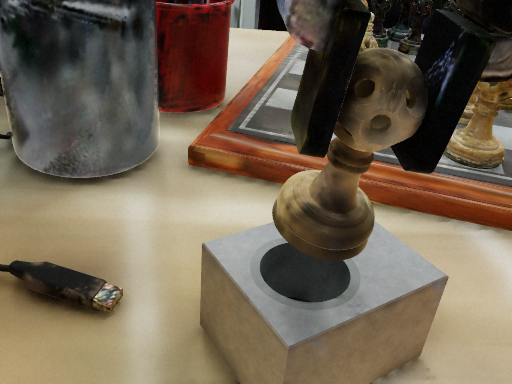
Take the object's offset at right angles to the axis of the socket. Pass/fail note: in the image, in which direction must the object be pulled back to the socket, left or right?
Left
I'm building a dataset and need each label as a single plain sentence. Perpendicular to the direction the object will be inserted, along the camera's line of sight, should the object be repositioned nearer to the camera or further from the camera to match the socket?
It should be repositioned further from the camera.
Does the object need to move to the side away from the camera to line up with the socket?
Yes
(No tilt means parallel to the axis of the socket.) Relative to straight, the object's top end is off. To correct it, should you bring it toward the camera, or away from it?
away
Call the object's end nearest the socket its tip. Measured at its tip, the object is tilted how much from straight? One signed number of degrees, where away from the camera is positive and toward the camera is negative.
+8.6°
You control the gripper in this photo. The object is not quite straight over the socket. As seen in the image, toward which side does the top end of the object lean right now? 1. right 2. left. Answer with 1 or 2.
1
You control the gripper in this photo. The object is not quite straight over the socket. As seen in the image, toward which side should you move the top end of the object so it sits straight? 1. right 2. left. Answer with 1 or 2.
2
